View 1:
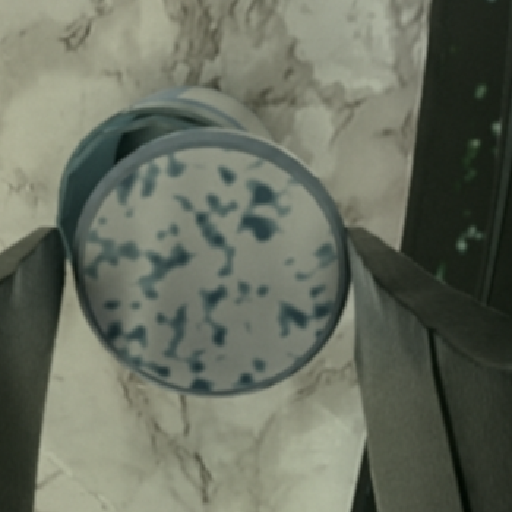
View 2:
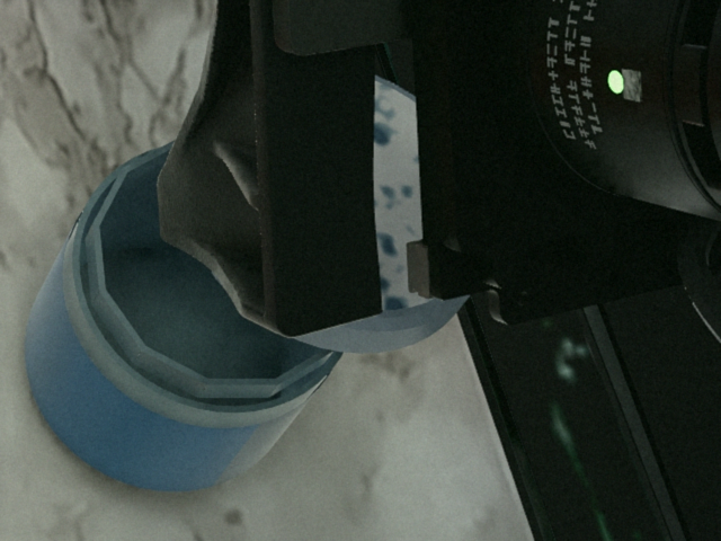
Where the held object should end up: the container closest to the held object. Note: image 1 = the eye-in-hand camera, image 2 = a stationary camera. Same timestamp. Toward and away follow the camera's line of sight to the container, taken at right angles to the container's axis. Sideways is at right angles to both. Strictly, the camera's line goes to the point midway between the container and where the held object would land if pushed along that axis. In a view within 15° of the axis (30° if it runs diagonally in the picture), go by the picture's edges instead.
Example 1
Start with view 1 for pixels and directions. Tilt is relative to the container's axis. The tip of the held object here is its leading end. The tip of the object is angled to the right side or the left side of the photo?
It is angled to the left side.
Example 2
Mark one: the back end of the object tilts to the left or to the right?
right
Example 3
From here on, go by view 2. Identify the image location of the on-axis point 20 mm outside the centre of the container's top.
(254, 218)
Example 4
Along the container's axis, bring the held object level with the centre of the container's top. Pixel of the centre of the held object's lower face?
(307, 251)
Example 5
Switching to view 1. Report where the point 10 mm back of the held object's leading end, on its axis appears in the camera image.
(210, 274)
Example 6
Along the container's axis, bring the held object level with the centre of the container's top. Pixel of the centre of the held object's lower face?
(221, 237)
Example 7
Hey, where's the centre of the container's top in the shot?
(156, 227)
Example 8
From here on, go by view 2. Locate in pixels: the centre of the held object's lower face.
(332, 216)
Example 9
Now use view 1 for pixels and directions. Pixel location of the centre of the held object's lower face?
(212, 262)
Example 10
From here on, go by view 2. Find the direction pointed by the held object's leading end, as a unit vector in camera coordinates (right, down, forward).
[-0.36, 0.51, 0.78]
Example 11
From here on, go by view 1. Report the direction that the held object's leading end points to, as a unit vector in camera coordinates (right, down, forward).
[-0.03, -0.14, 0.99]
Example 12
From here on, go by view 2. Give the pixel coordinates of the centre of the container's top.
(228, 259)
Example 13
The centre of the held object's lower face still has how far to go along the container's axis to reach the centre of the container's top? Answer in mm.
17.2 mm
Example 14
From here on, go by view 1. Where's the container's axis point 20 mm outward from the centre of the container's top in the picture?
(137, 253)
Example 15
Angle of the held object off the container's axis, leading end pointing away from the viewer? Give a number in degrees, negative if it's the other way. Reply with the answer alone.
+7
